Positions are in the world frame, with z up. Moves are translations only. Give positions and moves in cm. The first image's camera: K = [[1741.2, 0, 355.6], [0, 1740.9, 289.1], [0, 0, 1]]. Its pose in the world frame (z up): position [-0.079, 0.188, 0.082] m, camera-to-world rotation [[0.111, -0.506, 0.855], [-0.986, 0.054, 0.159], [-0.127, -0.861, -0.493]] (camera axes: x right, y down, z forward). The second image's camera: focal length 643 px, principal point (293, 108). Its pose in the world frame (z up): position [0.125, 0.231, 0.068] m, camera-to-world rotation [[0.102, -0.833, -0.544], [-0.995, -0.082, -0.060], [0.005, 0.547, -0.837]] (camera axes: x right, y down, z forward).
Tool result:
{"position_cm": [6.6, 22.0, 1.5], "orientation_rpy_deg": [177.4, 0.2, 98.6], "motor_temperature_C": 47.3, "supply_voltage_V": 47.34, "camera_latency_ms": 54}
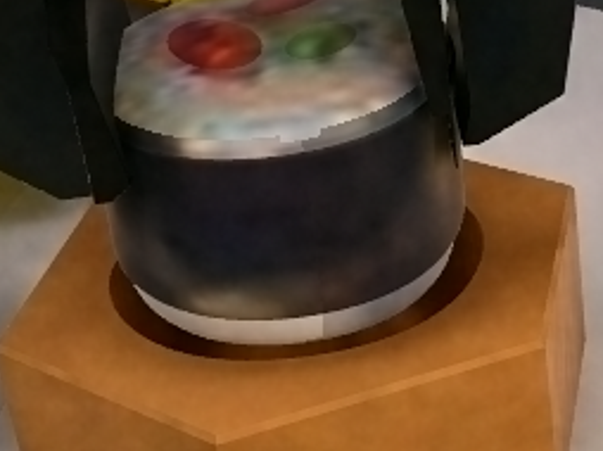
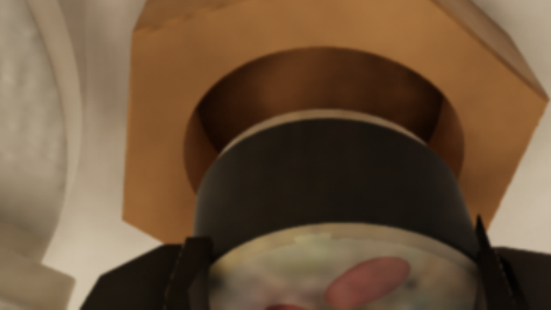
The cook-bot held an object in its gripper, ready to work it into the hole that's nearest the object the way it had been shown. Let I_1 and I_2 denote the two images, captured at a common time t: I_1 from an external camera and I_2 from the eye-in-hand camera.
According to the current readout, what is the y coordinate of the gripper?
22.0
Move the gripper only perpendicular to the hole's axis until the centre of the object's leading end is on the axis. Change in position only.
[0.3, 0.1, 0.0]
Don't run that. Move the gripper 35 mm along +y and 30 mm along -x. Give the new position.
[3.6, 25.5, 1.5]
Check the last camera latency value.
54 ms
